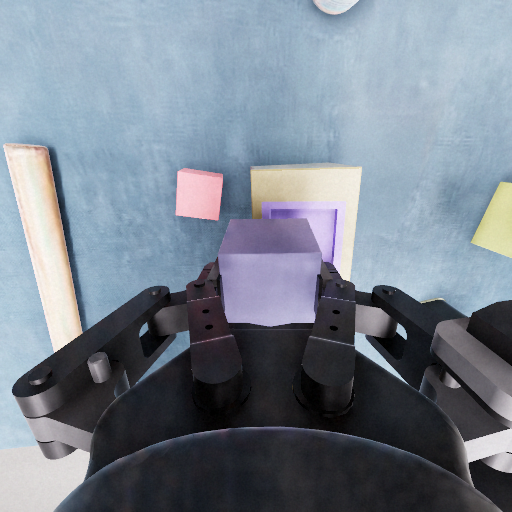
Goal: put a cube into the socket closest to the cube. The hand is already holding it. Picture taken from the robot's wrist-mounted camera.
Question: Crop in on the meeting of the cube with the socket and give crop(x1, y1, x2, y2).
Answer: crop(140, 110, 370, 340)
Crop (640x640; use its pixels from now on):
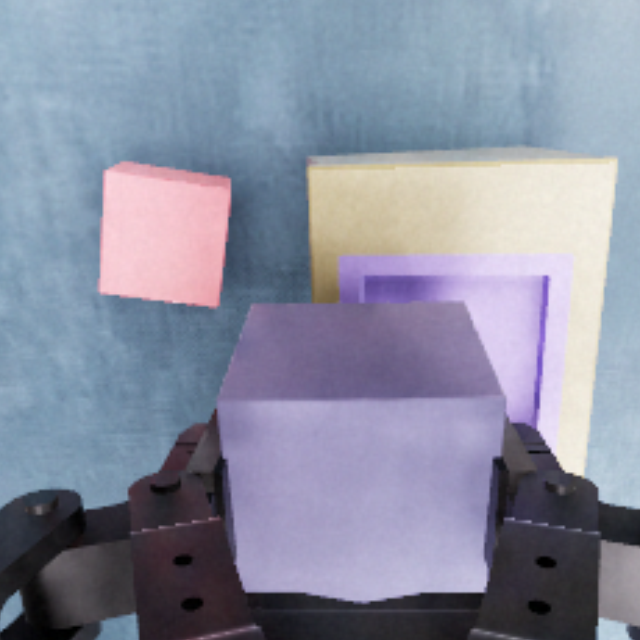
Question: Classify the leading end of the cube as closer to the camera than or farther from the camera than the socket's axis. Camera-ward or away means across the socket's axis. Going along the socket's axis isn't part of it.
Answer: Farther
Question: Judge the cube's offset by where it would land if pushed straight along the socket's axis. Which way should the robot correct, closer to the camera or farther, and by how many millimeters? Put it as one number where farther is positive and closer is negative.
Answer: -3.5 mm
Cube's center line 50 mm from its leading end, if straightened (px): (324, 488)
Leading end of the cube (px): (357, 397)
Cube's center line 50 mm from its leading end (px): (360, 517)
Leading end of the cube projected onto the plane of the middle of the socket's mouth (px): (370, 363)
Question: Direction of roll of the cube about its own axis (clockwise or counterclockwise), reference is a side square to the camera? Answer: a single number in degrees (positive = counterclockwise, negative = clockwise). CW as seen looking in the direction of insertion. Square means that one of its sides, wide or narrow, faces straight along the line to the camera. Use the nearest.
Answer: -1.0
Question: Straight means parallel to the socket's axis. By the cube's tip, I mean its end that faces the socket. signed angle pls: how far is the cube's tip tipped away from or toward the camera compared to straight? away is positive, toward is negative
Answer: -5.9°
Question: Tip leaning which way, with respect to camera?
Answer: Toward the camera.
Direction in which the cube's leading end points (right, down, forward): [0.03, -0.46, 0.89]
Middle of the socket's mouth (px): (449, 365)
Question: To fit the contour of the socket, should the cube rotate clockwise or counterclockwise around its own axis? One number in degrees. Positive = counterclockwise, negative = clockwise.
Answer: 1.0
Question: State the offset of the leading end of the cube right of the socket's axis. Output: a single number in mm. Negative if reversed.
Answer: -22.2
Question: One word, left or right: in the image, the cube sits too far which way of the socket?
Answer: left
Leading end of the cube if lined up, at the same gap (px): (449, 400)
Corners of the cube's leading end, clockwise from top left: (250, 303), (465, 300), (452, 481), (264, 481)
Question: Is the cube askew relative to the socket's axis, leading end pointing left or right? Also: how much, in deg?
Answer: Left, 8.5 deg
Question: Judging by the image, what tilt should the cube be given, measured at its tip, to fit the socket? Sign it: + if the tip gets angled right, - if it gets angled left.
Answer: 8.5°
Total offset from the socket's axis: 22.5 mm
